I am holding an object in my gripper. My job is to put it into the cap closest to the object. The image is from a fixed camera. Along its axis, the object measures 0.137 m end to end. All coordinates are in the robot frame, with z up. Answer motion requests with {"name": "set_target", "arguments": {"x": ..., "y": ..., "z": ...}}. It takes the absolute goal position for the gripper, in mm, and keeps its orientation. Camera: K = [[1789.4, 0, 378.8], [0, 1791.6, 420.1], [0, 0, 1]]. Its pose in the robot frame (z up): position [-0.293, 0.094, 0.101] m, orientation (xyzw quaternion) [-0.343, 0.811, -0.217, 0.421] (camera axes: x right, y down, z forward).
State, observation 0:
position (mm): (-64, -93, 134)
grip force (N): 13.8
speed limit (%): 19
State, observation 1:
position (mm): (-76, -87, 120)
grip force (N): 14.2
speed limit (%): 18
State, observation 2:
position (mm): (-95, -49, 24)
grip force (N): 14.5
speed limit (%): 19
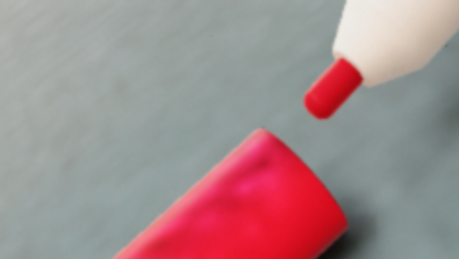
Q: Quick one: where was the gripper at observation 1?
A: (-76, -87, 120)

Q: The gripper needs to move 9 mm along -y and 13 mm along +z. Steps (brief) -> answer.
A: Now at (-95, -49, 24)
Move by (0, -9, 13)
x: -95 + 0 = -95
y: -49 - 9 = -58
z: 24 + 13 = 37
Answer: {"name": "set_target", "arguments": {"x": -95, "y": -58, "z": 37}}
